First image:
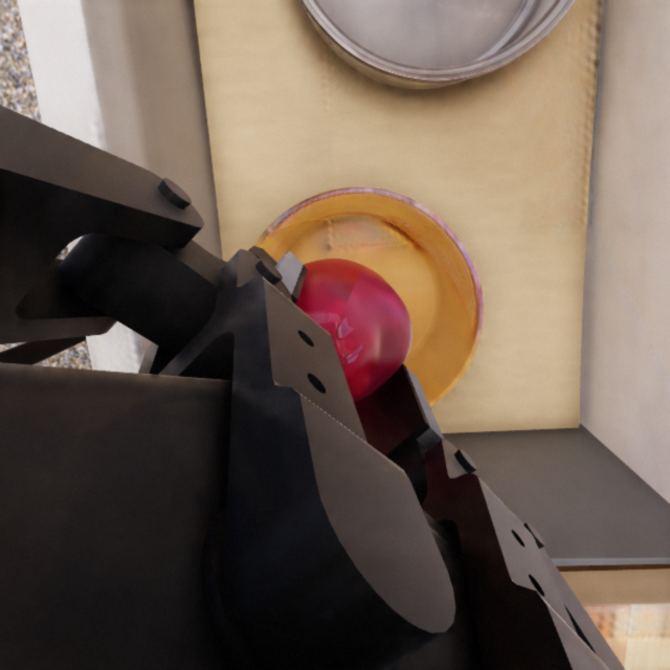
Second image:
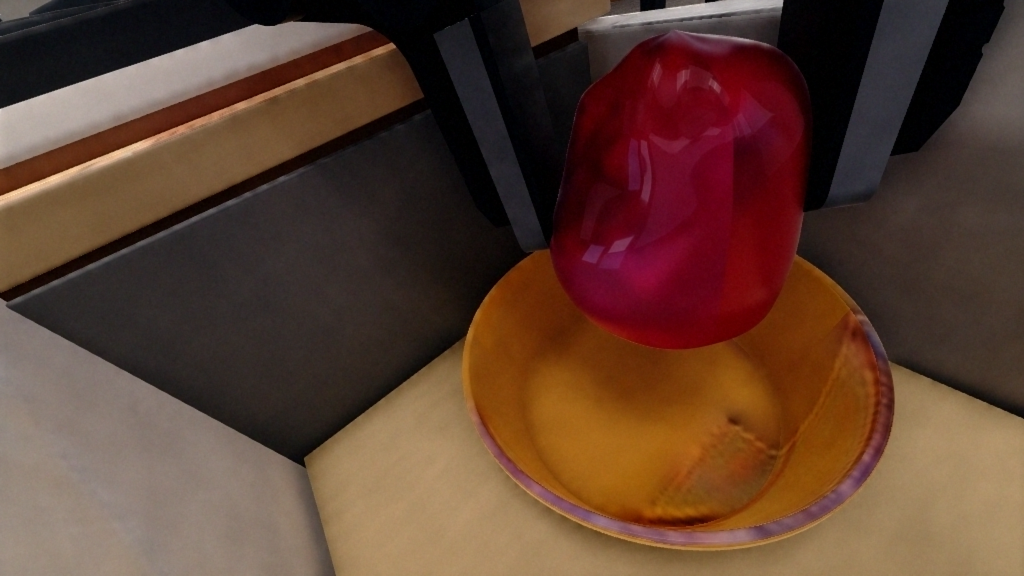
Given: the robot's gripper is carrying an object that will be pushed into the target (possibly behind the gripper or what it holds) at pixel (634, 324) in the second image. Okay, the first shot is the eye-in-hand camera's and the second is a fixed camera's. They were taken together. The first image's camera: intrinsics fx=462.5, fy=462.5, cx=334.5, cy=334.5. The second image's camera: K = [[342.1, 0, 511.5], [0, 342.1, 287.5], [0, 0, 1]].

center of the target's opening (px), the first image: (358,316)
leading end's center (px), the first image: (333,325)
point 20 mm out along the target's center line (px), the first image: (359,331)
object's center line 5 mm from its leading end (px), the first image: (331,329)
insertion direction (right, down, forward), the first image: [0.04, -0.25, 0.97]
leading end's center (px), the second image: (657,272)
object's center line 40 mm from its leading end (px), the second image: (681,50)
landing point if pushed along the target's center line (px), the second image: (656,304)
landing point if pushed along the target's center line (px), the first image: (334,318)
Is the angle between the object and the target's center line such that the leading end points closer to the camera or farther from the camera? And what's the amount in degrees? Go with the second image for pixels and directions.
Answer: closer, 3.9°
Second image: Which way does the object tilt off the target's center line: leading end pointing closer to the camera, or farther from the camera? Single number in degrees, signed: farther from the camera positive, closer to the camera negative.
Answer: -3.9
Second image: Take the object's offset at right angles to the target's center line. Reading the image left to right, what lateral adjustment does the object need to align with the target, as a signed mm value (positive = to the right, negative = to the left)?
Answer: -4.7 mm
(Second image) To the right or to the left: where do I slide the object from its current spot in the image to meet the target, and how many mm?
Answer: To the left, 4.7 mm
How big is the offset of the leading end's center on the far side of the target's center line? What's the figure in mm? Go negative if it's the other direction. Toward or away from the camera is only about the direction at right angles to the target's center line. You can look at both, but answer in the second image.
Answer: 6.5
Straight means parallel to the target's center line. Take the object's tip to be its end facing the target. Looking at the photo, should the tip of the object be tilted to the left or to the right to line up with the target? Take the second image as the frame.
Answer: To the right.
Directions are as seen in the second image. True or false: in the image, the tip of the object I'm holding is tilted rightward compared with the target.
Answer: False
